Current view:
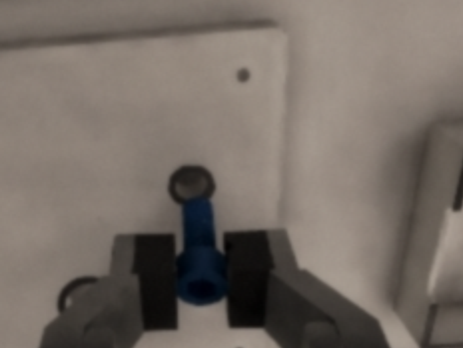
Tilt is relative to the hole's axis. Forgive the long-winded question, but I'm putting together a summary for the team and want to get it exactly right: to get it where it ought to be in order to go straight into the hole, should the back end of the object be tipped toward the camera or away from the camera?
Toward

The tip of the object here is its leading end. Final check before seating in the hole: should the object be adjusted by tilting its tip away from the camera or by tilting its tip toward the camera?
It should be adjusted by tilting its tip 13.3° away from the camera.

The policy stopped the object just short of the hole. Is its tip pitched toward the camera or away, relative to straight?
Its tip is pitched toward the camera.

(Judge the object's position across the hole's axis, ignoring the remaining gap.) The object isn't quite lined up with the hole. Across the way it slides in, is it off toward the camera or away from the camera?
away

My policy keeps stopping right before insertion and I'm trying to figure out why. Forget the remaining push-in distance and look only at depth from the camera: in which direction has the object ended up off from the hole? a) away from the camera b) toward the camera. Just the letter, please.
a

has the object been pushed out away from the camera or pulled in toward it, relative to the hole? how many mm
pushed out away from the camera, 4 mm

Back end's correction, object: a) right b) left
a

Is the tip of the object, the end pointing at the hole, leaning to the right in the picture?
Yes
